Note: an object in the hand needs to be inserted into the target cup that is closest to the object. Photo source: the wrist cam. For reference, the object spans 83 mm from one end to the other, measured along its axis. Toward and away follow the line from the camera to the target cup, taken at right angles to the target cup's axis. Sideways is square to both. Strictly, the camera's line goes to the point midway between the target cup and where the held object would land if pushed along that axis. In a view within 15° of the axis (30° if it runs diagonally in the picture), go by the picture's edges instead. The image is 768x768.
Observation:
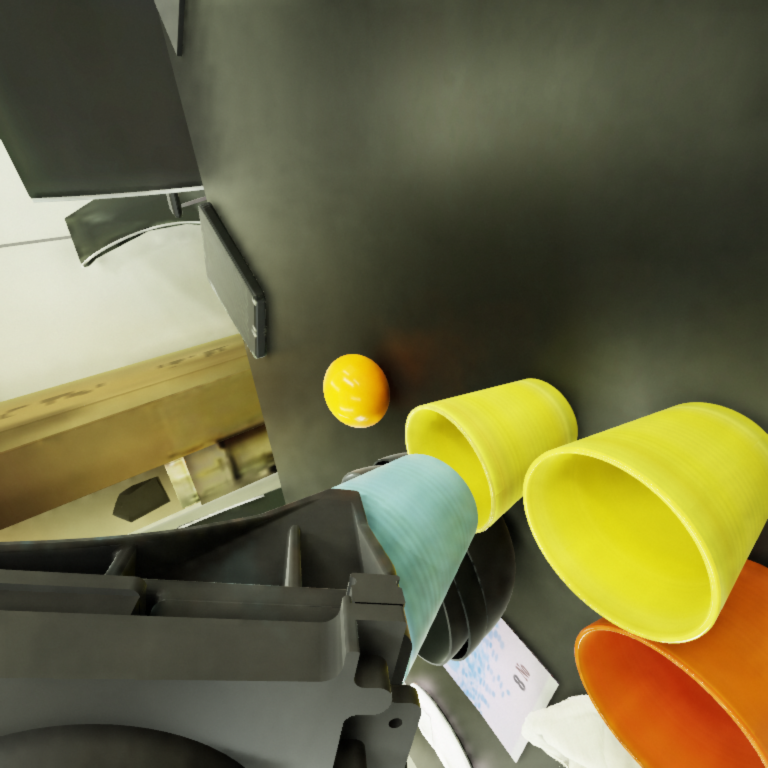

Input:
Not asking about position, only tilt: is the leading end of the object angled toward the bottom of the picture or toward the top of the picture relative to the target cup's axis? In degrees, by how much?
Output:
Up, 9.3 degrees
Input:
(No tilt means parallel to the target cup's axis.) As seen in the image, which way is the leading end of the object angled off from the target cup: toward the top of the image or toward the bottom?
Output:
top
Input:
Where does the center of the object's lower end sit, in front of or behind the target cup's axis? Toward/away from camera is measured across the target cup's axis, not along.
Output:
In front
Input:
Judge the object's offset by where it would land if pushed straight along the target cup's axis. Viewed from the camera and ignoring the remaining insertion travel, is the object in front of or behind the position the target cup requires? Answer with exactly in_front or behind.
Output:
in_front
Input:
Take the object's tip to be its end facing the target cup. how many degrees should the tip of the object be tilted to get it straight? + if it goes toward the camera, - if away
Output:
+22.4°
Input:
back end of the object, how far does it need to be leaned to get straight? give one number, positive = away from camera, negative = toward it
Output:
+22.4°
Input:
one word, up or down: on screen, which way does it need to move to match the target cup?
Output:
up
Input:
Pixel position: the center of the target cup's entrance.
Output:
(444, 469)
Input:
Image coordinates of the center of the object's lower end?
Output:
(430, 501)
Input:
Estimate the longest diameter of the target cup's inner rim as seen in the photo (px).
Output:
132 px
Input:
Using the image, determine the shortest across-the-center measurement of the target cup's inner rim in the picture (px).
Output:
62 px
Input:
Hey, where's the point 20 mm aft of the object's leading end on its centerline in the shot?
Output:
(410, 520)
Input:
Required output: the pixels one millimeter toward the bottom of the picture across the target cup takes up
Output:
1.8
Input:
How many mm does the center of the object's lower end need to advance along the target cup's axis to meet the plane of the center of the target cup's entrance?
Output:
22 mm
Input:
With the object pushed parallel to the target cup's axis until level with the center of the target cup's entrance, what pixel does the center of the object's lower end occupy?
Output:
(462, 483)
